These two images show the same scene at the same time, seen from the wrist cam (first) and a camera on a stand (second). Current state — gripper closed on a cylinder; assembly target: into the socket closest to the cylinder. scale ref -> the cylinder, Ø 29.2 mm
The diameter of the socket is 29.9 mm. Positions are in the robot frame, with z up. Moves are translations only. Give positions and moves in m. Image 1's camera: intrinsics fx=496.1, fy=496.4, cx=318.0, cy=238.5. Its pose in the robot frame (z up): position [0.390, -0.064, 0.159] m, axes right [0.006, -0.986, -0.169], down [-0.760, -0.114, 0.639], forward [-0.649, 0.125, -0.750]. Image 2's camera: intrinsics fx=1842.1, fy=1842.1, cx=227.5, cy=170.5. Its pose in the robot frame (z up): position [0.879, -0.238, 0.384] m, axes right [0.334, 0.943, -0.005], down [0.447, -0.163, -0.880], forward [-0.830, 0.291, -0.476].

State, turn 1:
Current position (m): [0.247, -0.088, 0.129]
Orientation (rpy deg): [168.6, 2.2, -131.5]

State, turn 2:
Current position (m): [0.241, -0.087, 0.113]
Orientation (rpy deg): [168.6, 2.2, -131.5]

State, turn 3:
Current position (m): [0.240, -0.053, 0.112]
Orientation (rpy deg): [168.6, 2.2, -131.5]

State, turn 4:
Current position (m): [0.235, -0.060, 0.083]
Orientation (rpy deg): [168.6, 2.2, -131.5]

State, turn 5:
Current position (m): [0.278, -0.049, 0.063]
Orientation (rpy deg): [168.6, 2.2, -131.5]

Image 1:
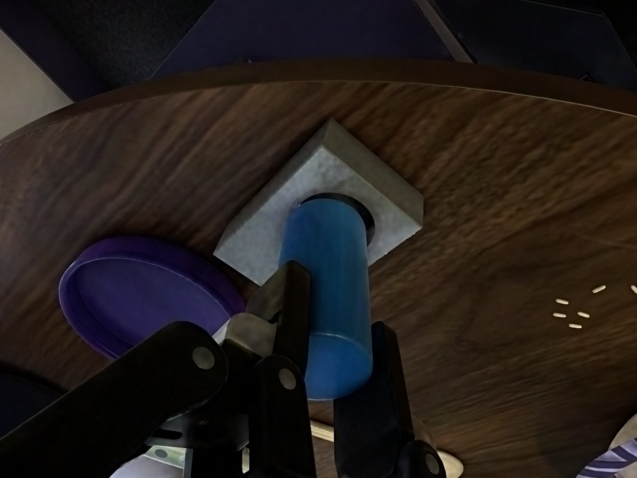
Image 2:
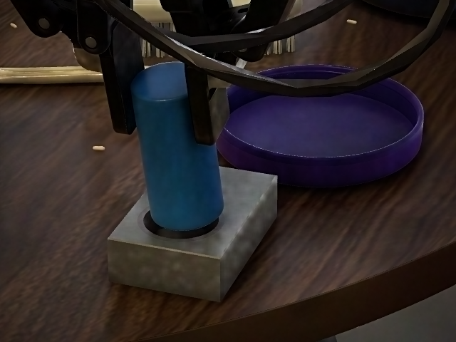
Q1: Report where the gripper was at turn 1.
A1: [0.247, -0.088, 0.129]
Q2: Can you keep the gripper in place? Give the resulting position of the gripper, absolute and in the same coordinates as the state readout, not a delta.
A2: [0.278, -0.049, 0.063]
